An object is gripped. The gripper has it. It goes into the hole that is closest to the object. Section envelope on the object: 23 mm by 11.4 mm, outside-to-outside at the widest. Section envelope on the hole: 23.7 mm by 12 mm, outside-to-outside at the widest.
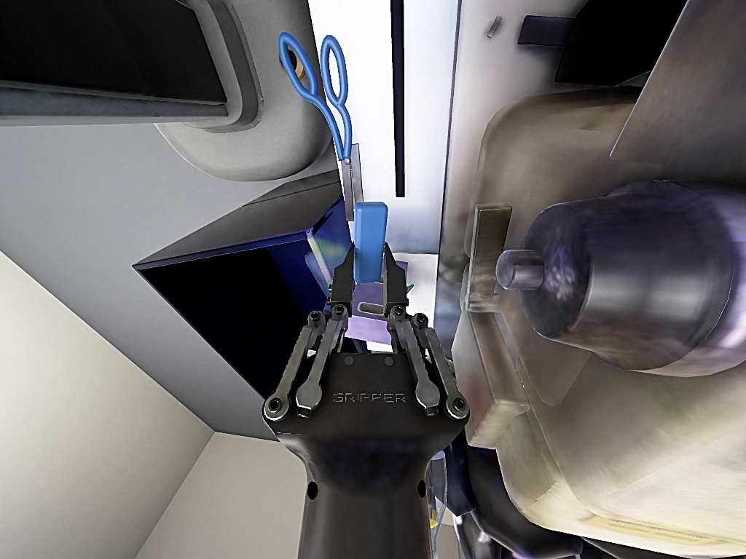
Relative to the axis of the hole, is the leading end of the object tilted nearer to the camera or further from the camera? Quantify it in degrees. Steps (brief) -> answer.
If it were straight, the object would be seen about 53° from end-on
It's seen about 51° from end-on
Its rear end leans 53 - 51 = 2° nearer to the camera, so its leading end points further from the camera
Final answer: Further, 2 degrees
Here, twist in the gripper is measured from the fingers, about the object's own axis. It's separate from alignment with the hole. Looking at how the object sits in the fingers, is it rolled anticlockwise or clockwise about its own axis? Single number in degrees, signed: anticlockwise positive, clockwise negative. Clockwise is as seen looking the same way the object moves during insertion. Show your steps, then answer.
Across its leading end, its midline runs from (355, 281) to (378, 279)
Square in the fingers, that would run from (355, 280) to (379, 281)
So it's rolled about 13° anticlockwise
Final answer: 13
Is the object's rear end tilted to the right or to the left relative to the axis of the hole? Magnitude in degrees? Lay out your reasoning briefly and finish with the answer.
Leading end at (367, 280)
50 mm back along its center line: (370, 227)
If it were straight, that would be at (372, 226)
The difference has a component of 1.3 px to the left
At about 1.37 px/mm, that's 1.3 / 1.37 = 0.9 mm
Its rear end leans asin(0.9 / 50) = 1° that way, so its leading end points to the right
Final answer: Left, 1 degree
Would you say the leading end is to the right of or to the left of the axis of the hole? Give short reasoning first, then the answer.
Leading end at (367, 280), hole at (371, 308)
Gap along the axis ≈ 33.2 mm
Pushed straight in, it lands at (364, 308)
Its miss has a component of 7.1 px to the left
Scale that way ≈ 1.05 px/mm
Offset = 7.1 / 1.05 = 6.8 mm
Final answer: Left
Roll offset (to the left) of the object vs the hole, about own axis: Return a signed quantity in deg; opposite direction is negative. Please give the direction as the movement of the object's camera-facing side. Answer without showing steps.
-24
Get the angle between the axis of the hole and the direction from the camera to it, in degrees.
46 degrees
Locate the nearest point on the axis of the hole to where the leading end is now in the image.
(375, 281)
